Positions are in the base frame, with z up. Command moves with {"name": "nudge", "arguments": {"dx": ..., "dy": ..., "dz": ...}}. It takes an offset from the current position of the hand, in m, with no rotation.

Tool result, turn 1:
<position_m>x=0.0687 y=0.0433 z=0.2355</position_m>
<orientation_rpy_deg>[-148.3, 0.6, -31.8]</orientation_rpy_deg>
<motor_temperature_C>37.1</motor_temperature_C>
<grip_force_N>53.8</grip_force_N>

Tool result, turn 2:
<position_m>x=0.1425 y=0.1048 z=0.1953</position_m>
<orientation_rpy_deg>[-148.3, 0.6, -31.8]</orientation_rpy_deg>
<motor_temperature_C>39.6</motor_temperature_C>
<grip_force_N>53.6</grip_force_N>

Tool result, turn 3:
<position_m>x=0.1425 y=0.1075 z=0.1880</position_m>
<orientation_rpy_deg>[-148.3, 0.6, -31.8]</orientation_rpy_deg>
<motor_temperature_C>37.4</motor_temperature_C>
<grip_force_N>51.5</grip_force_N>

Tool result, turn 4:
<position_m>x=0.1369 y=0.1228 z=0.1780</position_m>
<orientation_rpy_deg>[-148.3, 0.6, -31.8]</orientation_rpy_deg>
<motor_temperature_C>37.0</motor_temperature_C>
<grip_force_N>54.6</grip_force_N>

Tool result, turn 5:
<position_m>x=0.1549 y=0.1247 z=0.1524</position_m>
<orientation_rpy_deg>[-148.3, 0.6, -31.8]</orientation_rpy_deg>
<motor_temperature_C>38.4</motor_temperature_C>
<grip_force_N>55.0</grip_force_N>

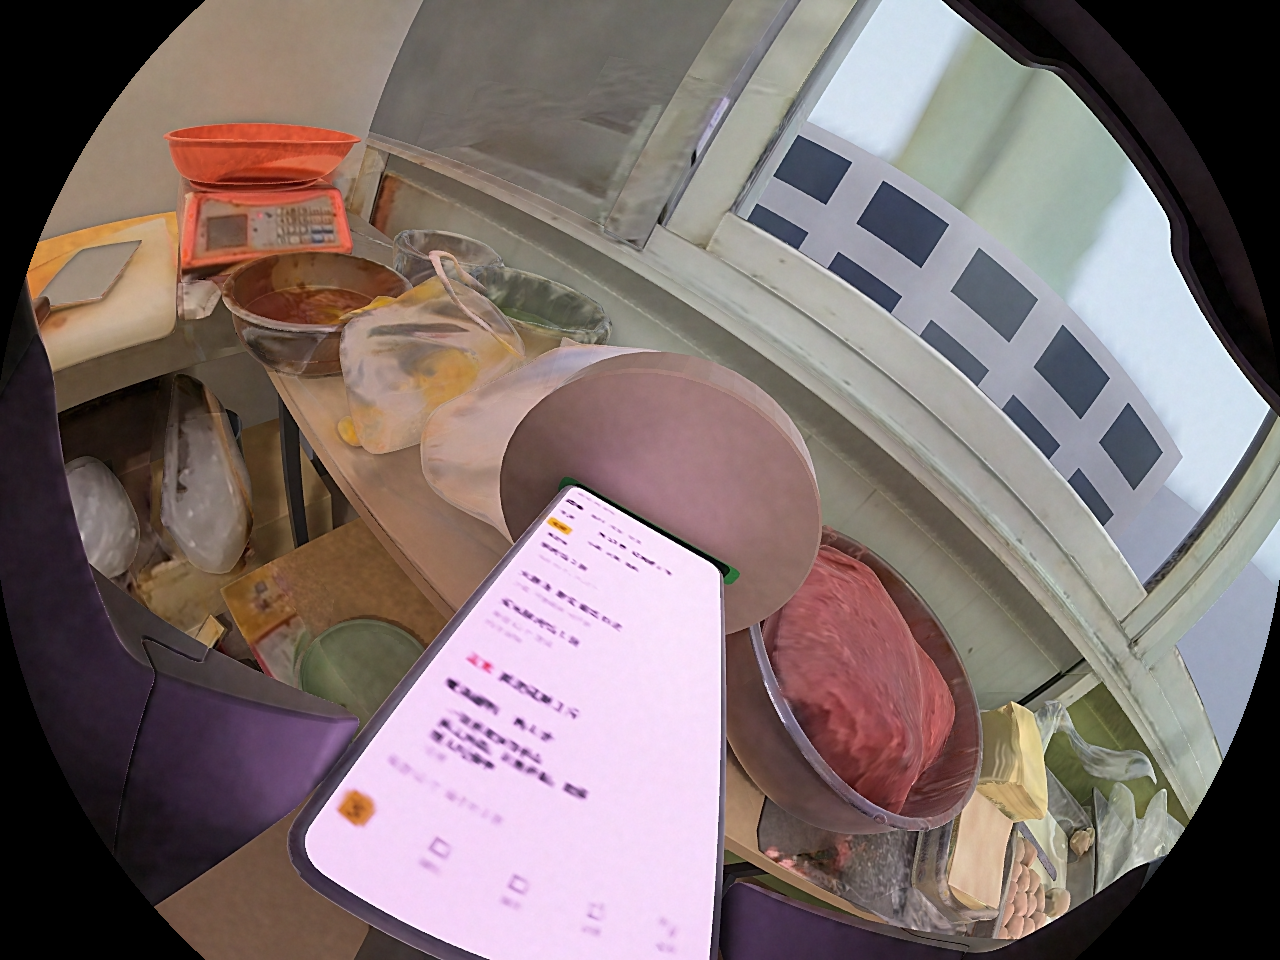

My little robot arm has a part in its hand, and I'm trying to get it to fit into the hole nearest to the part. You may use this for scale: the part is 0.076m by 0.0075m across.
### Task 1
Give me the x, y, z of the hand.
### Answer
x=0.1549 y=0.1247 z=0.1524
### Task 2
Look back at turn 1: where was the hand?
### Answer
x=0.0687 y=0.0433 z=0.2355
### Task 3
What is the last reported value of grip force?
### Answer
55.0 N
